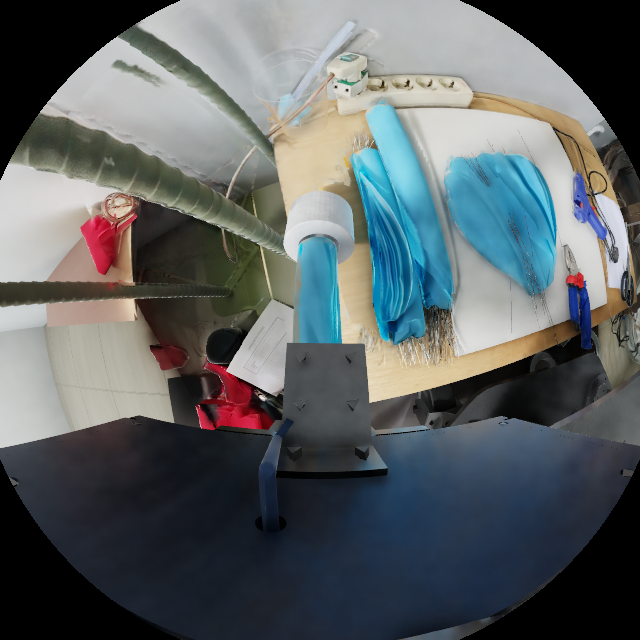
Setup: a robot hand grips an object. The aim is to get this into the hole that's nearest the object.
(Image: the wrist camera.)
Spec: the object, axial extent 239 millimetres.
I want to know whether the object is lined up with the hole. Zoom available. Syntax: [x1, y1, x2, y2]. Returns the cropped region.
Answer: [210, 210, 390, 390]
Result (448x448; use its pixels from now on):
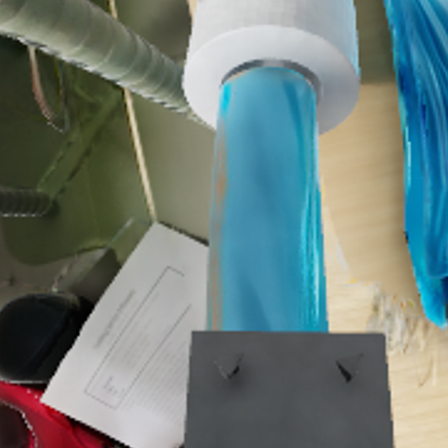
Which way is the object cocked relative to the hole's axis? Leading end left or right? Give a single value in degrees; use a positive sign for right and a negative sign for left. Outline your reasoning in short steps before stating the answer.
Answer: Leading end at (266, 93)
50 mm back along its center line: (267, 201)
If it were straight, that would be at (259, 200)
The difference has a component of 7.9 px right
At about 2.83 px/mm, that's 7.9 / 2.83 = 2.8 mm
Its rear end leans asin(2.8 / 50) = 3° that way, so its leading end points left
Answer: -3
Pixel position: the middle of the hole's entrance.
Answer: (271, 91)
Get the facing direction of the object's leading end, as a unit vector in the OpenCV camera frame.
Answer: [-0.01, -0.92, 0.39]
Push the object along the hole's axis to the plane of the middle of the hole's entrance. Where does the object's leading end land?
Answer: (266, 91)
